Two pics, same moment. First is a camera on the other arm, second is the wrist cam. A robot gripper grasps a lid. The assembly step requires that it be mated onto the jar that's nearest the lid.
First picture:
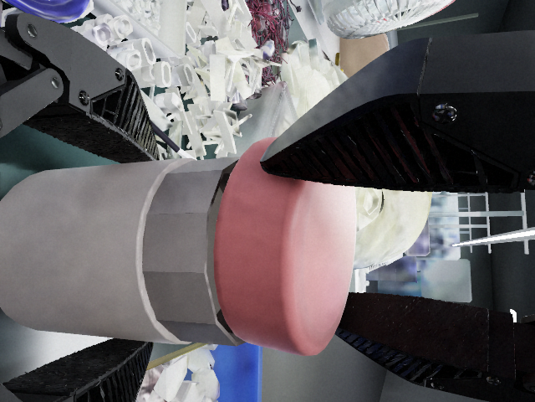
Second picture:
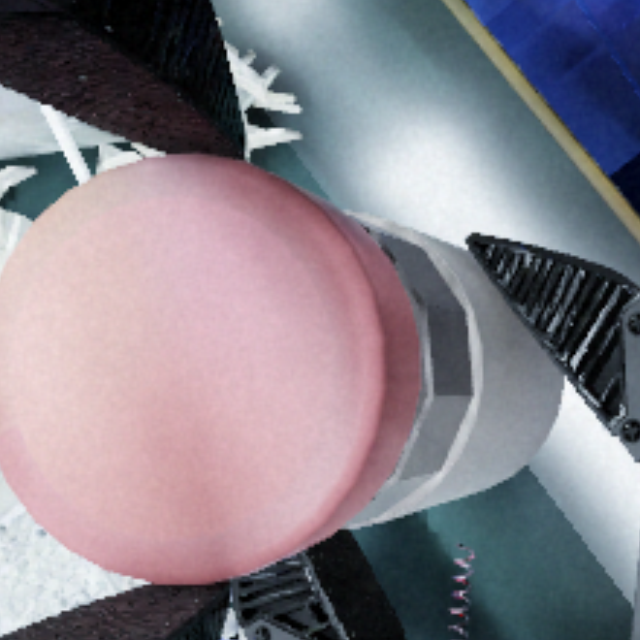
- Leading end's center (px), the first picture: (268, 238)
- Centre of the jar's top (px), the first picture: (249, 248)
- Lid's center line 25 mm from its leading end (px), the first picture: (328, 244)
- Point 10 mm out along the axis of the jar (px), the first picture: (273, 249)
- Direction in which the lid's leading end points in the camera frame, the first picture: [-0.90, -0.05, 0.44]
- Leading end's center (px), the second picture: (237, 368)
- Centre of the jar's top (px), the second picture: (276, 368)
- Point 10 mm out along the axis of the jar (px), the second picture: (249, 367)
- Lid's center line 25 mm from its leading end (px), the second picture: (173, 367)
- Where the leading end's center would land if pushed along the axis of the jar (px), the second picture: (255, 369)
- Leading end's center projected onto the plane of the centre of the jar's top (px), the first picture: (253, 238)
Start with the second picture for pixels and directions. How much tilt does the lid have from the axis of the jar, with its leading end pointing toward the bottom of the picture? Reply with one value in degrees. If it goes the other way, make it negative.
0
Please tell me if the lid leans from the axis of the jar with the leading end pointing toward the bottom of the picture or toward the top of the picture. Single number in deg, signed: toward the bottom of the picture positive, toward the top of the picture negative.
0
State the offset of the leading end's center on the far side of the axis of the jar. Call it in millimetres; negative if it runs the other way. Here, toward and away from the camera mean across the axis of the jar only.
+5.1
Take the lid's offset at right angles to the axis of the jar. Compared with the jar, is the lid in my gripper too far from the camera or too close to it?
It's too far from the camera.
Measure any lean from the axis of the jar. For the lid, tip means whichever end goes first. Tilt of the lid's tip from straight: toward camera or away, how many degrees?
Away, 7°
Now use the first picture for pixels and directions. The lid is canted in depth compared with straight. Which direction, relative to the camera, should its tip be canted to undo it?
Toward the camera
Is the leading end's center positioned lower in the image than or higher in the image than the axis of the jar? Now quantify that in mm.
Higher, 4.1 mm
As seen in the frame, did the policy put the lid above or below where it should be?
Above
